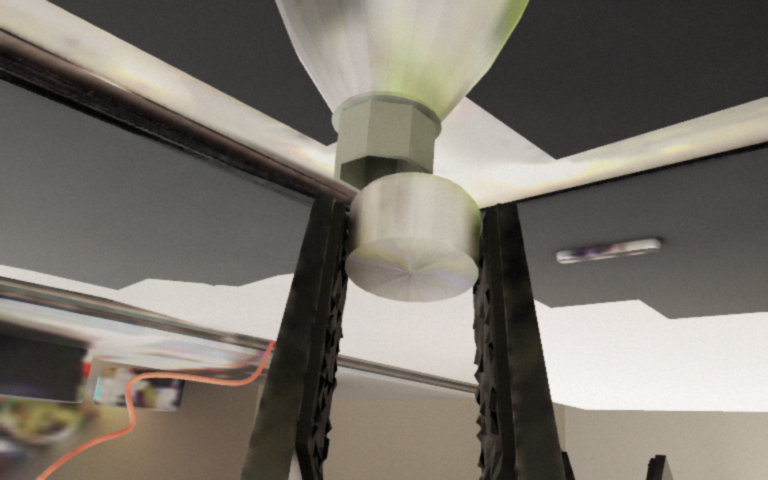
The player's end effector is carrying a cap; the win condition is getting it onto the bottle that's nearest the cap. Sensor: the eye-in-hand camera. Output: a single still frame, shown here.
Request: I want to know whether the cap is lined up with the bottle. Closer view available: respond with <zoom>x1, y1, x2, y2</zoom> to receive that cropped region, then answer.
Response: <zoom>270, 130, 530, 390</zoom>
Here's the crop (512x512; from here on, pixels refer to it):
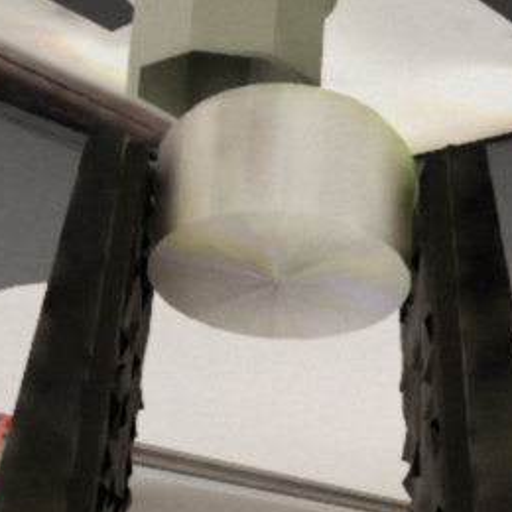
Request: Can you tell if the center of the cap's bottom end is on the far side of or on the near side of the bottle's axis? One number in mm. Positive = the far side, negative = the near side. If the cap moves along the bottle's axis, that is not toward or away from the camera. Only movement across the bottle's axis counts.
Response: 0
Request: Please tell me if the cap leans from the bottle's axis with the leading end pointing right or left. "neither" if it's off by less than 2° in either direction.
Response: neither
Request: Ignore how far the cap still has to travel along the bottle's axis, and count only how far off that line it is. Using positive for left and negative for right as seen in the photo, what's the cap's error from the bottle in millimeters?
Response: -8 mm
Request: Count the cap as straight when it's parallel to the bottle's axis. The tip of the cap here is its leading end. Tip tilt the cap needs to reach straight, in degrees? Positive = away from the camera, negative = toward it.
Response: -12°
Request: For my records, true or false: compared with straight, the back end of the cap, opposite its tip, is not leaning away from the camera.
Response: True
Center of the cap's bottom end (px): x=286, y=154
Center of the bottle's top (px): x=221, y=91
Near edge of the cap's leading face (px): x=295, y=77
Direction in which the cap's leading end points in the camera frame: [0.08, -0.85, 0.53]
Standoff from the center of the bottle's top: 7 mm
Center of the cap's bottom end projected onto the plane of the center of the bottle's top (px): x=289, y=96
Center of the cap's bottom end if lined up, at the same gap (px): x=216, y=150
